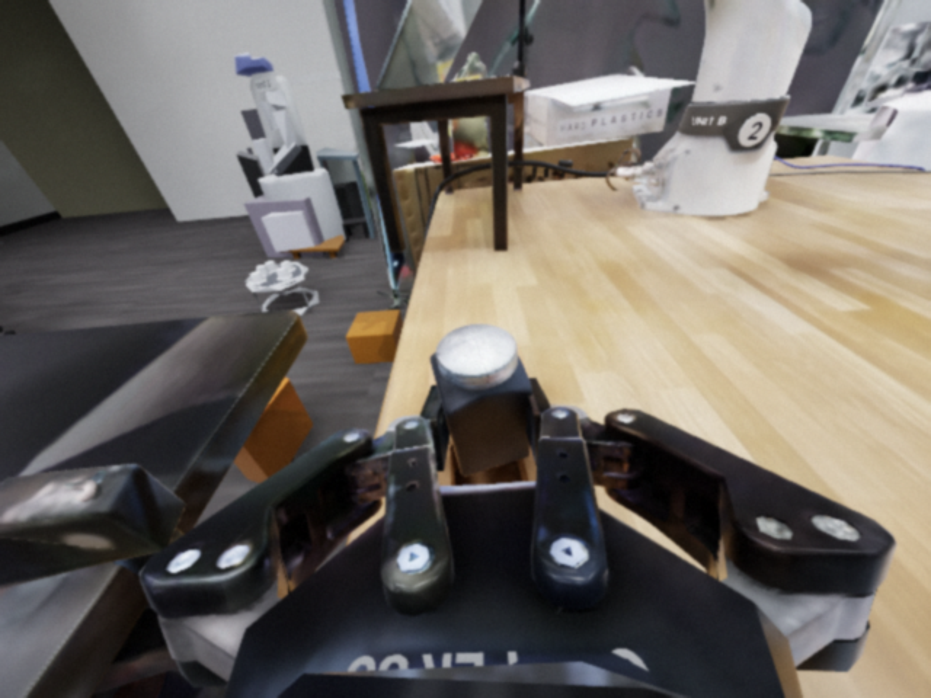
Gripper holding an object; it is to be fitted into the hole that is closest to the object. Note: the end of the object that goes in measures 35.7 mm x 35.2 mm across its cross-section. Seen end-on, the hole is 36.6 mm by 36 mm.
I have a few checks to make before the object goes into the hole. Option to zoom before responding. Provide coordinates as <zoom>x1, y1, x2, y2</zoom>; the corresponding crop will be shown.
<zoom>390, 250, 700, 560</zoom>
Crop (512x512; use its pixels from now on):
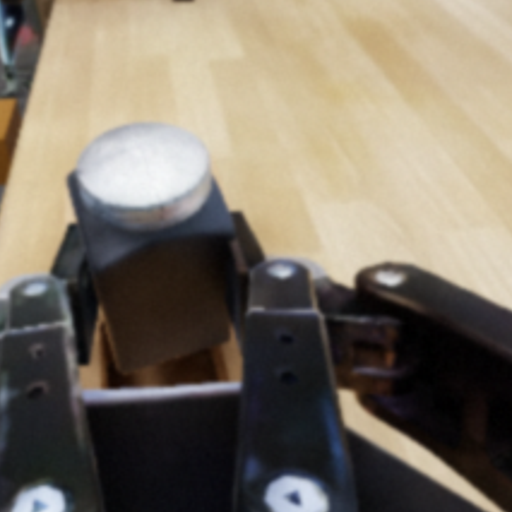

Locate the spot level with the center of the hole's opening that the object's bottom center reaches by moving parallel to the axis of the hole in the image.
(159, 315)

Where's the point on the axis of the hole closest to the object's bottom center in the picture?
(161, 358)

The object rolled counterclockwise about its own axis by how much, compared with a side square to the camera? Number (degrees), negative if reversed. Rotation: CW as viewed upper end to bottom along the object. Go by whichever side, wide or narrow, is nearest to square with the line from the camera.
13

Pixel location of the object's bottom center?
(158, 308)

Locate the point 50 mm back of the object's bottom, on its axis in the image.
(149, 204)

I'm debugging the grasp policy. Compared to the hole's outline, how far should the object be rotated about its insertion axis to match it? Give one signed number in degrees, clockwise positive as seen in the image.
11°

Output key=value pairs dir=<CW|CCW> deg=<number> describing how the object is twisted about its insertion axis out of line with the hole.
dir=CCW deg=11

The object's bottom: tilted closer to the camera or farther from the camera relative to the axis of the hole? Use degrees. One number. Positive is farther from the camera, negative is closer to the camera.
8

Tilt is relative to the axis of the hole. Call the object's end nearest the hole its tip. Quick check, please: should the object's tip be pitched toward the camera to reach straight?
Yes

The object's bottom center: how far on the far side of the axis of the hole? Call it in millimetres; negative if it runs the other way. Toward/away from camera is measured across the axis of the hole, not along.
18

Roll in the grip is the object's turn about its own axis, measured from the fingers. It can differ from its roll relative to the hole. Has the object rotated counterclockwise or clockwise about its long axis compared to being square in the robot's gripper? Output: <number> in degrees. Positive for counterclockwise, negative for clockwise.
15

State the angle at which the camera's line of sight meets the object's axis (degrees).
31°

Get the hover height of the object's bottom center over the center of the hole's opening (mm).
4 mm

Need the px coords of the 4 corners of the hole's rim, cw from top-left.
(98, 322), (212, 309), (238, 417), (102, 433)

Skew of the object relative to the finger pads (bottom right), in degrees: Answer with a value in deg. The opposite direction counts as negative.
0
